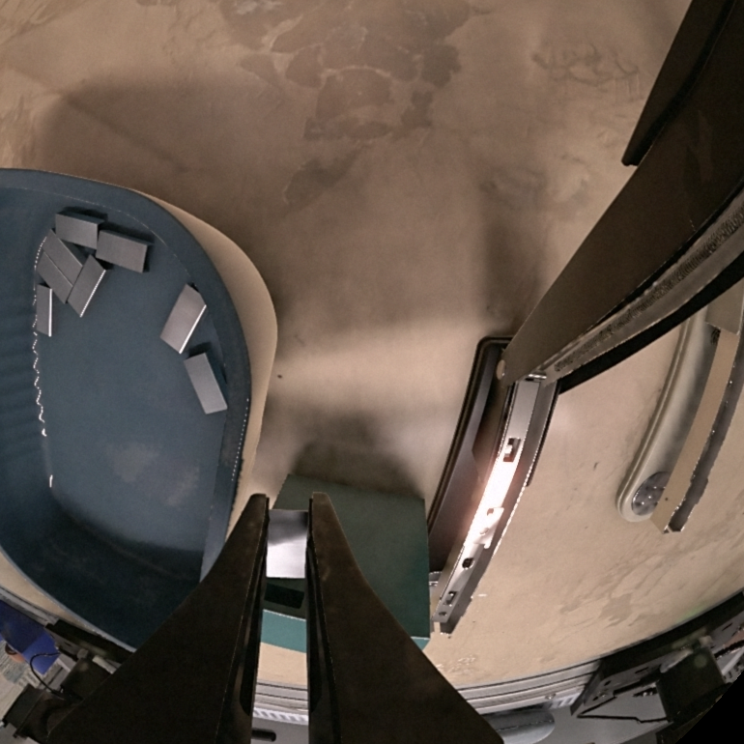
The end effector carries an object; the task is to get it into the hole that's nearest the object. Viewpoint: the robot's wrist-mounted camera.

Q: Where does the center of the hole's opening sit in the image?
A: (281, 595)
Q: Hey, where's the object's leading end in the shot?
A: (287, 570)
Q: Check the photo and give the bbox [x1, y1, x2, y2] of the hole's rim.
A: [256, 581, 305, 609]
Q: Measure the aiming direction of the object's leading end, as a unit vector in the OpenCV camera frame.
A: [-0.05, 0.98, 0.18]
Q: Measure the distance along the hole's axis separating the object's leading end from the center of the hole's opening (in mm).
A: 14 mm
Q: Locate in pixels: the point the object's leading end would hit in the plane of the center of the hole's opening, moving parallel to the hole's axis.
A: (283, 595)
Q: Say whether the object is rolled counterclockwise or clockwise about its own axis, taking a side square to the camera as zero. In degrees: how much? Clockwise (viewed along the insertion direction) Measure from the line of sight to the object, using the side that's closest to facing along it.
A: Counterclockwise, 1 degree
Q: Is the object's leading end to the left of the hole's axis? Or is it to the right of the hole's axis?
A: Right
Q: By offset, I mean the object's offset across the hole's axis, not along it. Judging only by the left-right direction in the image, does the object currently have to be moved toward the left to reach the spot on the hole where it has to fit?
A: Yes
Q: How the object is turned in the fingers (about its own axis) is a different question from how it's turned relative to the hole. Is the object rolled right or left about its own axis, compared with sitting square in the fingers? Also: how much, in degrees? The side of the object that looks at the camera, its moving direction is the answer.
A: Right, 1 degree
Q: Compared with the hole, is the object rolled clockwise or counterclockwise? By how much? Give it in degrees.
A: Counterclockwise, 13 degrees
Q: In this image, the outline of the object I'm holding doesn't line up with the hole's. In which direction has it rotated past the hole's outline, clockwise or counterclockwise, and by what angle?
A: Counterclockwise, 13°.
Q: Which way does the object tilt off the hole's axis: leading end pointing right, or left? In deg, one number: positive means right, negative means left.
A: 4
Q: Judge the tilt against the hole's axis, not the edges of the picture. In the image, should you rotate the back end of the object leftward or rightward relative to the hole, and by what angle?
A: Rightward, 4°
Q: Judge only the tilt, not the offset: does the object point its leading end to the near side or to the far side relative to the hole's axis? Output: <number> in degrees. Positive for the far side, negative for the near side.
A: -5
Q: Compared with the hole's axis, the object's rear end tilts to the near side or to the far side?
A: Far side
